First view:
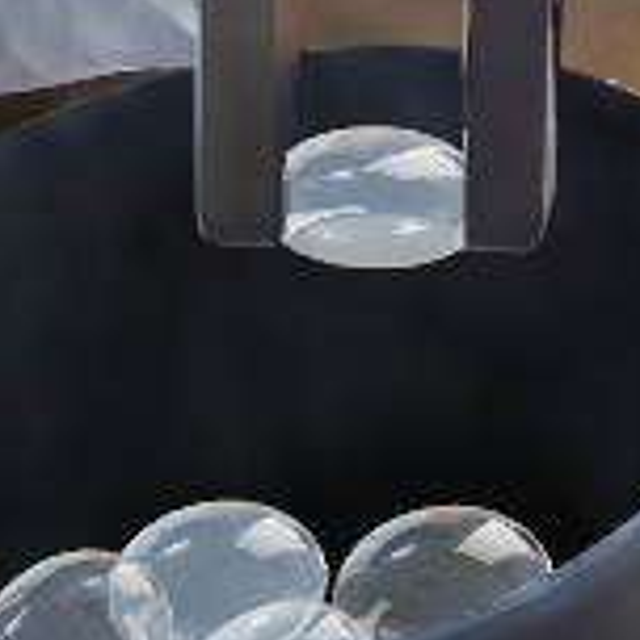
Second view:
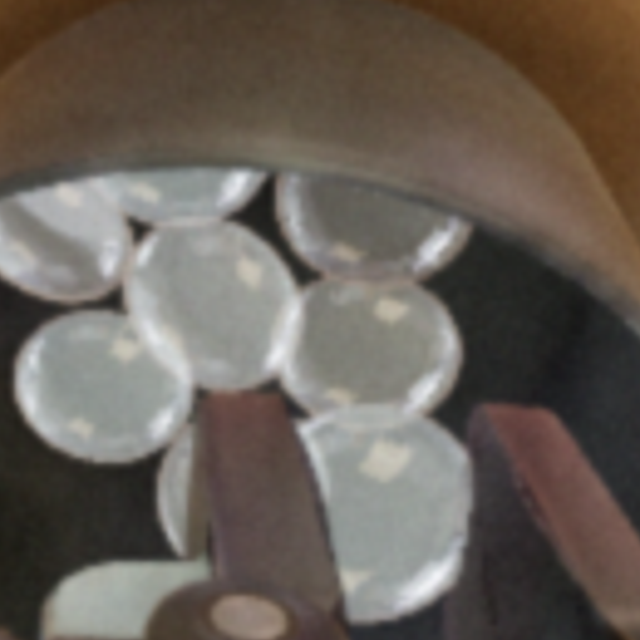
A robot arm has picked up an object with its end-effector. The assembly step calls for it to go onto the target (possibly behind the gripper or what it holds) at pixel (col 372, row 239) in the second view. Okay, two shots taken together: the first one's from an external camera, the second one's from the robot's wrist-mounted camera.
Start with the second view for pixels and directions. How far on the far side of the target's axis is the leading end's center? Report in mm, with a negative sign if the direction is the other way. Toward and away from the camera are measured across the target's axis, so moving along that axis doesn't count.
0.2

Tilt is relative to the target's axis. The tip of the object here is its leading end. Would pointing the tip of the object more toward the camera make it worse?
No

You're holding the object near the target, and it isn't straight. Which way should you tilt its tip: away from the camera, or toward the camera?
toward

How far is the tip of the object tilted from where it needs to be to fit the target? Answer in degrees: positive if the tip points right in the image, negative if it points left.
-10°

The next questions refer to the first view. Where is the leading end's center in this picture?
(375, 239)

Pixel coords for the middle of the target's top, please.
(433, 540)

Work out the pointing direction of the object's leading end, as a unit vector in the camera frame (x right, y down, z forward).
[-0.04, 0.93, 0.36]

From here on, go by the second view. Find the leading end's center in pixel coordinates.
(357, 491)

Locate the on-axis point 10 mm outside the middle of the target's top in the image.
(367, 308)

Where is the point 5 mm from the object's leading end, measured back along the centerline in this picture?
(366, 524)

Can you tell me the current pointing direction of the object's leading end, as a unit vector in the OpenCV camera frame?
[0.00, -0.37, 0.93]

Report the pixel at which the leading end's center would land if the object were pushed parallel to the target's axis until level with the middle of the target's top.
(374, 241)

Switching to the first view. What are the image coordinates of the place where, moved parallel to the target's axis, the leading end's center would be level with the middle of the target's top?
(435, 541)
